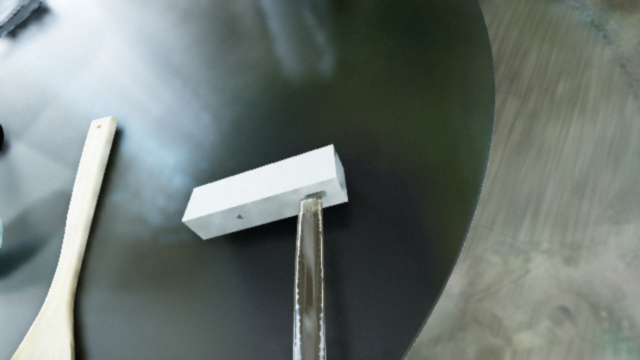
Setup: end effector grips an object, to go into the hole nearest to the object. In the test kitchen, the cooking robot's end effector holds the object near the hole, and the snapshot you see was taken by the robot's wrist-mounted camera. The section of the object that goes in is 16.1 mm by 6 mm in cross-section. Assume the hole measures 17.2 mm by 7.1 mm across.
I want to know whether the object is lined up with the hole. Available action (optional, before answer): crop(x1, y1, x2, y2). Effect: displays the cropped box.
crop(270, 150, 390, 270)
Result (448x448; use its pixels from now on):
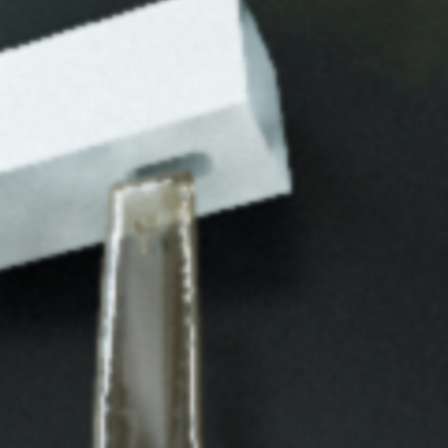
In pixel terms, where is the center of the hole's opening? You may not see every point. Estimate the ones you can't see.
(170, 172)
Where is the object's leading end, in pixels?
(151, 182)
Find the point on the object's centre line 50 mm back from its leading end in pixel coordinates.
(150, 410)
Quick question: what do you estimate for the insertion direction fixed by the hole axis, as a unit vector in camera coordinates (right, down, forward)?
[-0.03, -0.70, 0.71]
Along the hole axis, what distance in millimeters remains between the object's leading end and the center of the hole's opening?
5 mm
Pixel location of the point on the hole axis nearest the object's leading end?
(170, 190)
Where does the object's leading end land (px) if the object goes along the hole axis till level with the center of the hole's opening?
(151, 163)
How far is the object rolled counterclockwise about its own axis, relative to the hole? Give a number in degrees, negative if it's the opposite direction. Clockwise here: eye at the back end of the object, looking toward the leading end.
-8.3
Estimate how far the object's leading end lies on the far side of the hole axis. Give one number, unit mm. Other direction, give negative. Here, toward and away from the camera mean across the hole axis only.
-2
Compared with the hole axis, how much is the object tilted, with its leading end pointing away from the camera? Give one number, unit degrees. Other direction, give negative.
6.3
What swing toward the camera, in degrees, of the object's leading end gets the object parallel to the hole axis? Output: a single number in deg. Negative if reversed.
6.3
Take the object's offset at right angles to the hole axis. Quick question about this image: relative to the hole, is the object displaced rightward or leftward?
It's displaced leftward.
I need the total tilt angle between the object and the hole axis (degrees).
6.3 degrees
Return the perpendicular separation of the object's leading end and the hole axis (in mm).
4 mm
